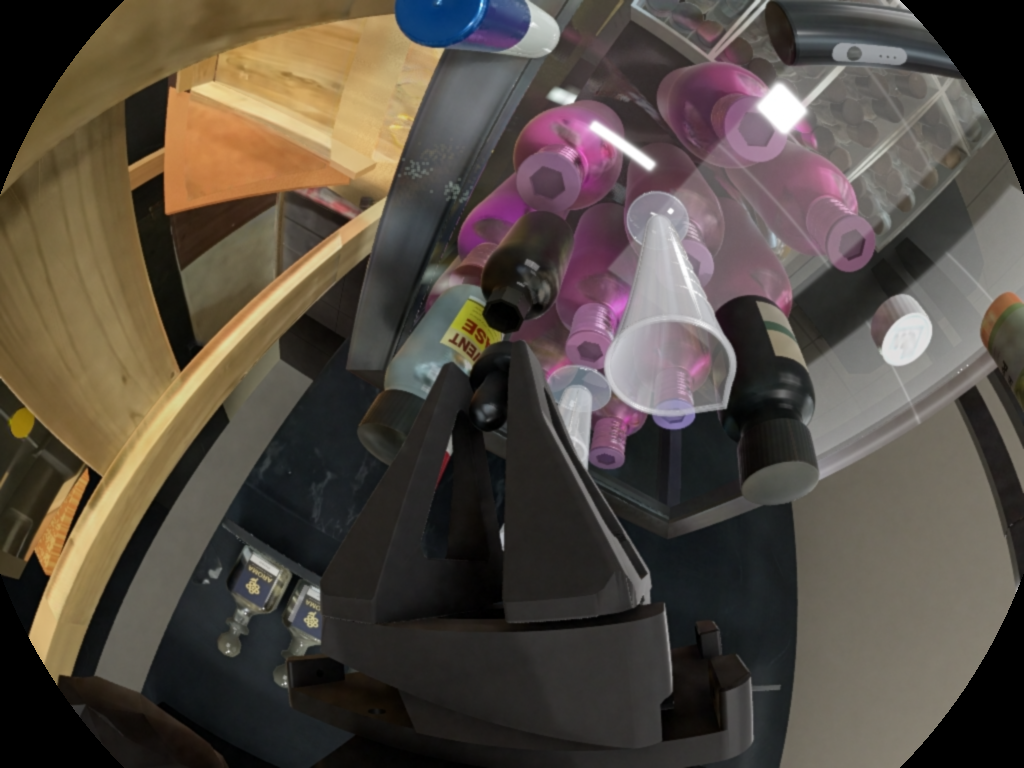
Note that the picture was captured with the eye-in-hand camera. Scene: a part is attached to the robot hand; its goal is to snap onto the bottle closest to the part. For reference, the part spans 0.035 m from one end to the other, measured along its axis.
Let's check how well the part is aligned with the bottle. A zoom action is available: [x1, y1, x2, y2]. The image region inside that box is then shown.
[410, 240, 640, 470]
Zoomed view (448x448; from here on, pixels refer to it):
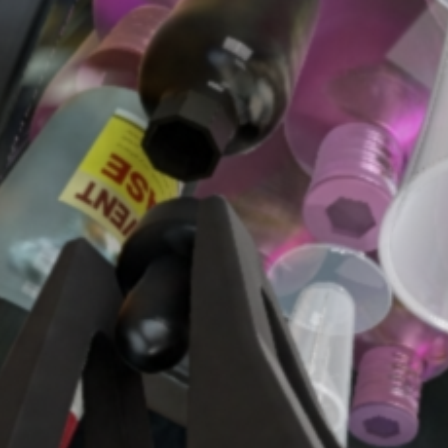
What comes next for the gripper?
Swing the part's rear end 21° to the far side, pivoting on its leading end. Move the part 0.0099 m left and 0.0019 m to the near side. Then guide it straight on.
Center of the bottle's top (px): (180, 149)
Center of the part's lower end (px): (190, 251)
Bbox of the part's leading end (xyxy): [131, 194, 250, 304]
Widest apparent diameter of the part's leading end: 121 px
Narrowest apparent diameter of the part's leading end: 108 px
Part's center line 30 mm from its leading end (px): (153, 335)
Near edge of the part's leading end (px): (215, 201)
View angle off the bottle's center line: 41°
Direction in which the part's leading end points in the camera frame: [0.17, -0.44, 0.88]
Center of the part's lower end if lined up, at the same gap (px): (143, 222)
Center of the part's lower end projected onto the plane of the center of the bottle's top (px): (221, 176)
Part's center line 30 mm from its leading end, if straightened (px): (135, 382)
